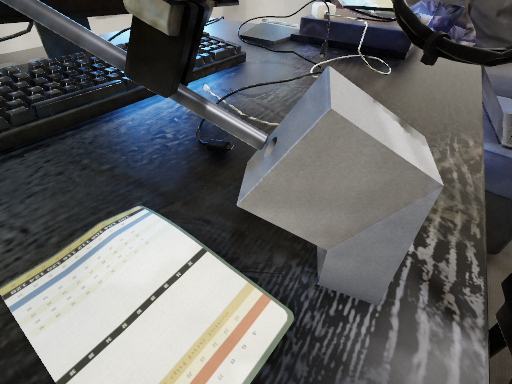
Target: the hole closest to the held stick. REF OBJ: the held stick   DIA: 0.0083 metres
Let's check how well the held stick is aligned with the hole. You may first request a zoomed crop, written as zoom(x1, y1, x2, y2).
zoom(200, 90, 300, 190)
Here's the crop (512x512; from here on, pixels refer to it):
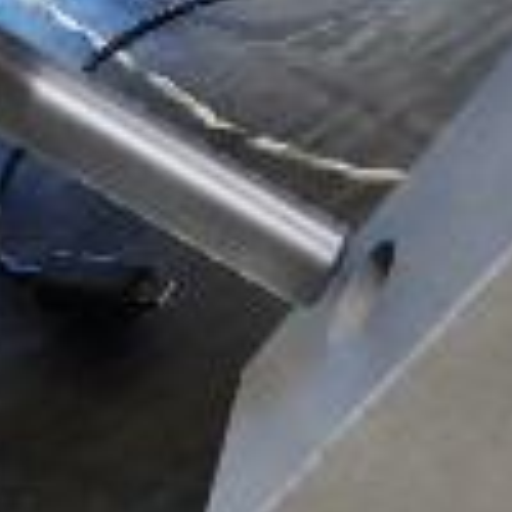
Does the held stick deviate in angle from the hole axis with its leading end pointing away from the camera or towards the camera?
towards
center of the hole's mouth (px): (361,291)
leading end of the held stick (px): (333,273)
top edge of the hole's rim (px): (391,239)
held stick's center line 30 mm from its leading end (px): (44,105)
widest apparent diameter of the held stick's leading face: 91 px
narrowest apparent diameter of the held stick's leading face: 4 px
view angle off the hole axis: 75°
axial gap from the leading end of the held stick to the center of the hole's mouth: 3.1 mm
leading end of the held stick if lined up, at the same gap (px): (332,274)
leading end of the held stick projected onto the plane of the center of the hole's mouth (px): (362,290)
